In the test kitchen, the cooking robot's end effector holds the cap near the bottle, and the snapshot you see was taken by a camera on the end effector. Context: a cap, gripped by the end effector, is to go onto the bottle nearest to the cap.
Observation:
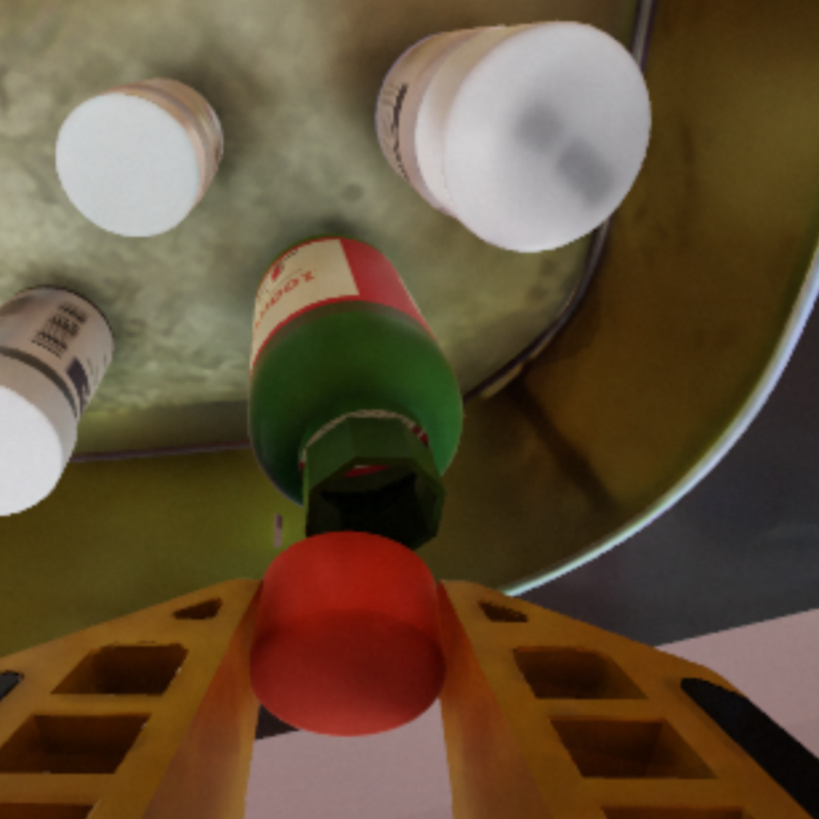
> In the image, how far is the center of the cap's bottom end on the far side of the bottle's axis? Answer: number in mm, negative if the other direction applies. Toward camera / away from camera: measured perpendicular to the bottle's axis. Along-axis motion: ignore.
12.8

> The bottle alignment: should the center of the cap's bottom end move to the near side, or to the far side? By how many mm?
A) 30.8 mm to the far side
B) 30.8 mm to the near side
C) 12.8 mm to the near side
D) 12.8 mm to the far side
C

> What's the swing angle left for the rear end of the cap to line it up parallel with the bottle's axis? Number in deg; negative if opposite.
-7
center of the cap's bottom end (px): (348, 594)
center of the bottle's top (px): (374, 514)
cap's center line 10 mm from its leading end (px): (347, 651)
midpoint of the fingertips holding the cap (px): (351, 608)
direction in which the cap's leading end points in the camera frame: [0.00, -0.48, 0.88]
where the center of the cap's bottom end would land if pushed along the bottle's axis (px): (346, 581)
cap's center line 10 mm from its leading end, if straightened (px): (355, 650)
